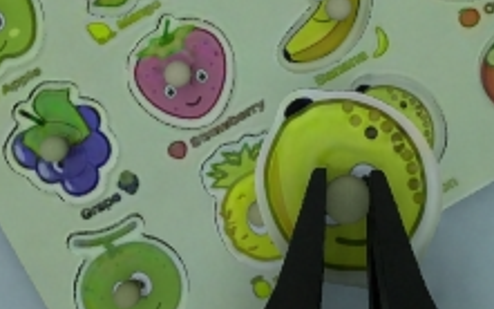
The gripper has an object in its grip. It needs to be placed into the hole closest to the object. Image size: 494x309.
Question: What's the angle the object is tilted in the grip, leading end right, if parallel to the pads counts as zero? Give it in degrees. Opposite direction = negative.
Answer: 0
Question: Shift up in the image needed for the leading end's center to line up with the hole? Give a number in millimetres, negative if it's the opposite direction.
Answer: -8
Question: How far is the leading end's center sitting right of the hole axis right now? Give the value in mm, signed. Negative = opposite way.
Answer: -23
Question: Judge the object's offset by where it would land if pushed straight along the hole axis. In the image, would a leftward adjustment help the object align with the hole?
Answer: No
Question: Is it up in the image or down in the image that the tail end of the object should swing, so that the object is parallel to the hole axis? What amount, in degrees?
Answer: 4° down
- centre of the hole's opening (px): (391, 132)
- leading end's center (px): (347, 184)
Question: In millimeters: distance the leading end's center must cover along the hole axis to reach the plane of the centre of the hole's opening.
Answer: Can't tell exactly from nearly end-on: roughly 77 to 101 mm. A side view would settle it.
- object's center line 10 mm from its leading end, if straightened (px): (348, 198)
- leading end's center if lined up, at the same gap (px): (429, 213)
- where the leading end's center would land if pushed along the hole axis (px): (342, 115)
